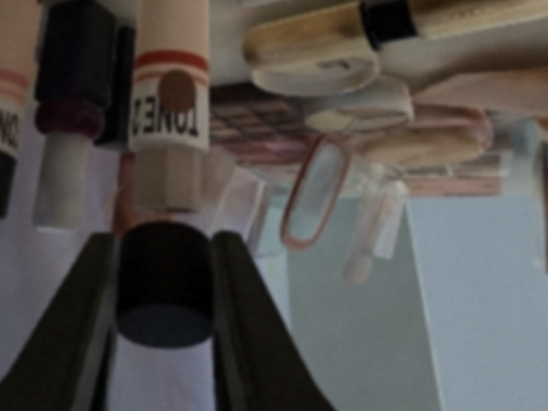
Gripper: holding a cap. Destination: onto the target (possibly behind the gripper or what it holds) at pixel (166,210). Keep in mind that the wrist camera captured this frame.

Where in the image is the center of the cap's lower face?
[165, 245]
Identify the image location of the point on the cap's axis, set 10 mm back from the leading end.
[165, 294]
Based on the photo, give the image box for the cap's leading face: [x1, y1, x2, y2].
[118, 218, 212, 269]
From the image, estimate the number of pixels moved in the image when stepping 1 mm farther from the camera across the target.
0.5
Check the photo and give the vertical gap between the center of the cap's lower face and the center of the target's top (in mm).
7.2
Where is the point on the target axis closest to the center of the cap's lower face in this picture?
[164, 245]
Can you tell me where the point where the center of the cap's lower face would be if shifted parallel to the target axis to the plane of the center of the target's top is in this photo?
[166, 209]
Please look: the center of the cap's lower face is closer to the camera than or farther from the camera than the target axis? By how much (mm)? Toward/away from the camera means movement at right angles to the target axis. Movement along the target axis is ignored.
Can't tell exactly from this view: probably between 7.0 mm closer and 10.0 mm farther. A closer look or another angle would help.
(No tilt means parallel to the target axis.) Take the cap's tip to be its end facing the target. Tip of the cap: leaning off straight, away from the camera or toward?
Away
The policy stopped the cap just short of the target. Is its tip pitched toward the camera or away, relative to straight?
Its tip is pitched away from the camera.
